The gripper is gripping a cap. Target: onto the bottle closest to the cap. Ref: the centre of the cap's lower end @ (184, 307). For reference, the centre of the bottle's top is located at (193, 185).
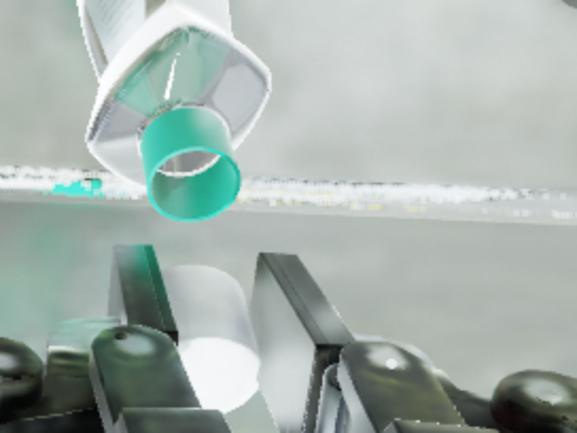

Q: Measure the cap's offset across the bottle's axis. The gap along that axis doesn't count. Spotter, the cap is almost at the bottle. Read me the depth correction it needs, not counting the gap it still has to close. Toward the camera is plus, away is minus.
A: +7.8 mm
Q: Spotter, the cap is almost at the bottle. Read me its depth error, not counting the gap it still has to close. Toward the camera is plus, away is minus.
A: -7.8 mm
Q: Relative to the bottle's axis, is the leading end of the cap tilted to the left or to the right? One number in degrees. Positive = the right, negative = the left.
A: -0.8
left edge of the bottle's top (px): (146, 195)
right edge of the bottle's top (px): (241, 176)
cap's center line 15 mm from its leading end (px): (197, 367)
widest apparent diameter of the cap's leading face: 120 px
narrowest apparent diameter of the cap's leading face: 81 px
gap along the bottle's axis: 27.2 mm
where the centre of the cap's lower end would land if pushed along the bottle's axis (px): (168, 218)
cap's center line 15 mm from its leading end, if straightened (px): (195, 365)
